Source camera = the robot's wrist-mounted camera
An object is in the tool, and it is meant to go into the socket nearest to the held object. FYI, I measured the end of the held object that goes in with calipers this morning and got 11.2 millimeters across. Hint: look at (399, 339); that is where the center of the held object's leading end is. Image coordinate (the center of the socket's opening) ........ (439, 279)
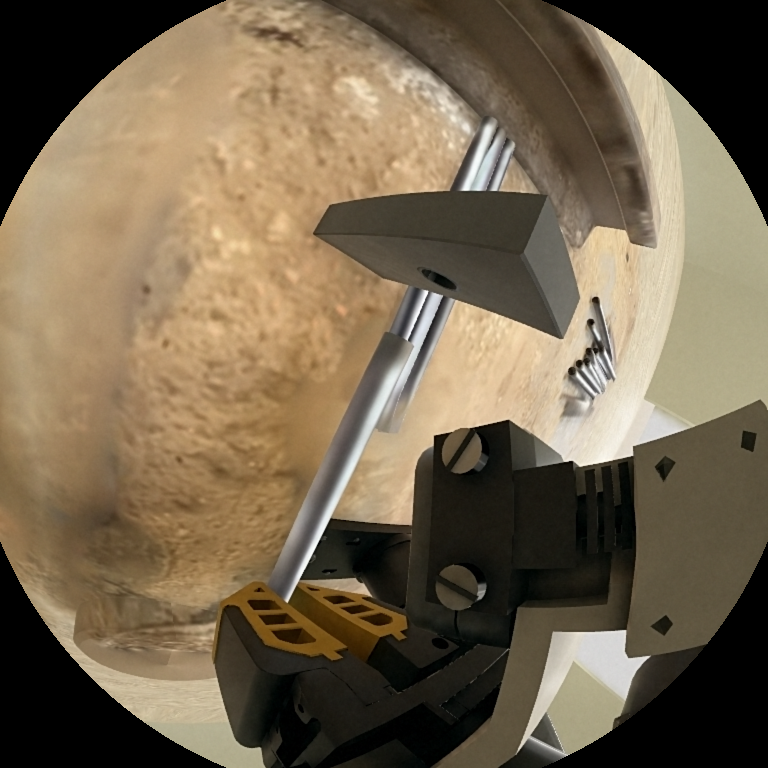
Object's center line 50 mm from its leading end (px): (335, 470)
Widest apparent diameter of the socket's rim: 40 px
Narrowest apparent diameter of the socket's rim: 10 px
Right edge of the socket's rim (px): (456, 289)
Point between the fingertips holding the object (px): (272, 588)
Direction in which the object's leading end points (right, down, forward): [0.44, -0.90, 0.02]
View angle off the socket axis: 76°
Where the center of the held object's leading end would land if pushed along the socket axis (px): (432, 275)
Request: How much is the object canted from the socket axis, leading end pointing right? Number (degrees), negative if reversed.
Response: -2
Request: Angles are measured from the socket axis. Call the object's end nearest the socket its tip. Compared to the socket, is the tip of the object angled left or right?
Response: Left.
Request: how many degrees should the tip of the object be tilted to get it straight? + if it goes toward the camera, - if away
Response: +10°
